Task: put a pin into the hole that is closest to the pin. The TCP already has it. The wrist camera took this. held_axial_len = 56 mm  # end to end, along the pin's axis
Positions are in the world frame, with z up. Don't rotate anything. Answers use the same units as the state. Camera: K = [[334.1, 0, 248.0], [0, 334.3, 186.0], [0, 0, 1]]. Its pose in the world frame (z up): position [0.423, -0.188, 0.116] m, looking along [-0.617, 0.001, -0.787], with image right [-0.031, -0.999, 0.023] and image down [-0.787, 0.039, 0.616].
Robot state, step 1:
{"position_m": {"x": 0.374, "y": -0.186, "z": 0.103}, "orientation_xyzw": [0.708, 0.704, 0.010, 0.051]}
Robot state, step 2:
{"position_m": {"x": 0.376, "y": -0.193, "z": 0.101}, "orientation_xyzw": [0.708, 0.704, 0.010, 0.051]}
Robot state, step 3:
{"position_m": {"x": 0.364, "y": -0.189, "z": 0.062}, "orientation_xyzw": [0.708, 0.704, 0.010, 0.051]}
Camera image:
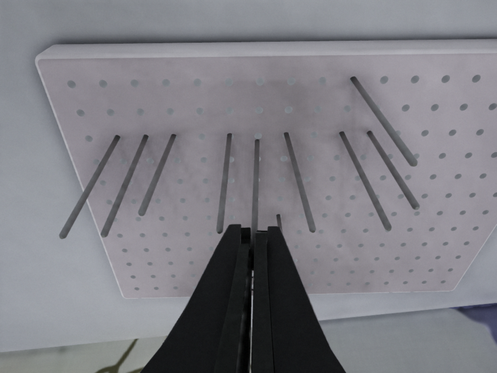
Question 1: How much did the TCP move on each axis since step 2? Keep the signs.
{"x": -0.012, "y": 0.004, "z": -0.039}
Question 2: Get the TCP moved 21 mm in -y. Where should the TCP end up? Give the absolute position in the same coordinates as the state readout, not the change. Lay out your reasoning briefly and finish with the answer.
Now at {"x": 0.364, "y": -0.189, "z": 0.062}
Move by {"x": 0.000, "y": -0.021, "z": 0.000}
x: 0.364 + 0.000 = 0.364
y: -0.189 - 0.021 = -0.210
z: 0.062 + 0.000 = 0.062
Answer: {"x": 0.364, "y": -0.210, "z": 0.062}
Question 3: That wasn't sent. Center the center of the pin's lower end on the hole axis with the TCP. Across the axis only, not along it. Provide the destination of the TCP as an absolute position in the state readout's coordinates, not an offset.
{"x": 0.366, "y": -0.189, "z": 0.062}
